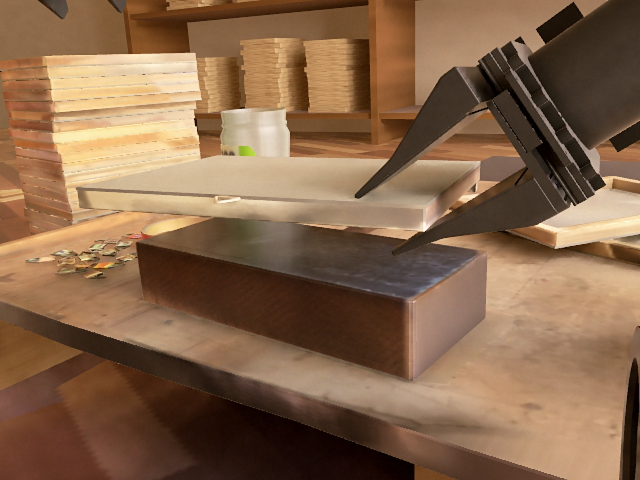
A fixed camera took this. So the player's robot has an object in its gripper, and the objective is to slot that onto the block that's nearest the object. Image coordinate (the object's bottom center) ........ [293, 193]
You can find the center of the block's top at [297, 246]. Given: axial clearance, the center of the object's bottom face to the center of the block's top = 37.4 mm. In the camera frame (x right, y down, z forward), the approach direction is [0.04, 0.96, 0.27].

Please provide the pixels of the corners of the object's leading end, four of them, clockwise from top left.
[78, 208], [218, 171], [479, 180], [425, 232]
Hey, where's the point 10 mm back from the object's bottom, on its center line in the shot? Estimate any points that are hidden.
[292, 178]
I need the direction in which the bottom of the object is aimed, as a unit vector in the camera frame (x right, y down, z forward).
[0.03, 0.97, 0.25]
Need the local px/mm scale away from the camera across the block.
0.4
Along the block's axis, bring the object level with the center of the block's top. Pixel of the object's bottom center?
[296, 246]
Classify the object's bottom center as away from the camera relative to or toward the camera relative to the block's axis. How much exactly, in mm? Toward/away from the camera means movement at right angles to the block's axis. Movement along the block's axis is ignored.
Unclear from this view: probably between 4.0 mm toward and 7.0 mm away. I'd look again from closer, or from another side.
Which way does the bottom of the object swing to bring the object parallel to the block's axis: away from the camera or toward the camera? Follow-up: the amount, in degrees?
1° away
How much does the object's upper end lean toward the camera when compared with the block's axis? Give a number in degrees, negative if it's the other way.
-1
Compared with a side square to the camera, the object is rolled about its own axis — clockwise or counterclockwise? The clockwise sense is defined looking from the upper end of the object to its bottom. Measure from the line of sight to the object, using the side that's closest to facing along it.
clockwise
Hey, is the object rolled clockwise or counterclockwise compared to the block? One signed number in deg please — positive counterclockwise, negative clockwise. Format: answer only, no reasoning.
13
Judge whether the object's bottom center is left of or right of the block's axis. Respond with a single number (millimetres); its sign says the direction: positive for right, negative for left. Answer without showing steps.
-0.9
